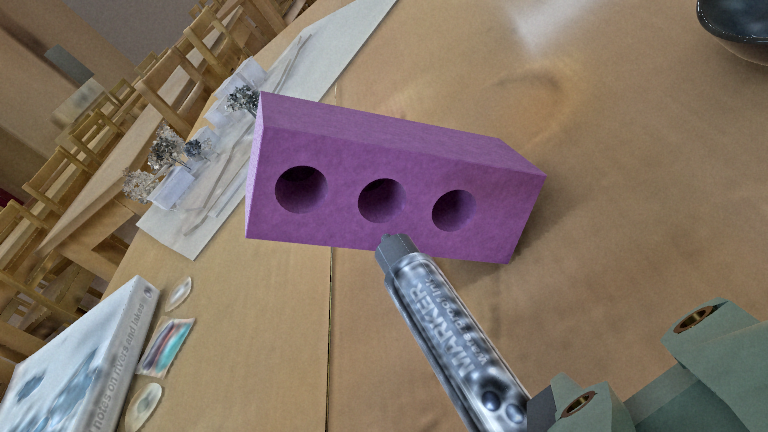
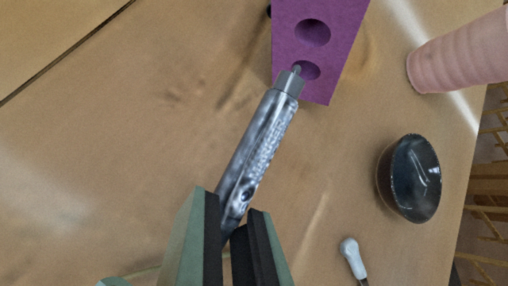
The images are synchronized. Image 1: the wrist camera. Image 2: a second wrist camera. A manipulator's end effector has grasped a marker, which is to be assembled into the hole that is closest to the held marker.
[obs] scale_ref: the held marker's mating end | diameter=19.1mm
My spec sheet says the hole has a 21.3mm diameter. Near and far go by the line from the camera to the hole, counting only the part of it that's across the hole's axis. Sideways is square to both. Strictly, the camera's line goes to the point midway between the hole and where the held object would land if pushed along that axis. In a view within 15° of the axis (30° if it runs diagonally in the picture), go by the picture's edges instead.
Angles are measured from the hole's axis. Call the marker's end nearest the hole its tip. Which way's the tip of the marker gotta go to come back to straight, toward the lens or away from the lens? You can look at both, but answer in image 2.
Away
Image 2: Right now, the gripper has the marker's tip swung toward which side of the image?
Right
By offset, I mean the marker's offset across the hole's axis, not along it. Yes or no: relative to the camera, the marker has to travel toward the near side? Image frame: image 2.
No
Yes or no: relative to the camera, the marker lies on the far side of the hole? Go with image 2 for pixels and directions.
No
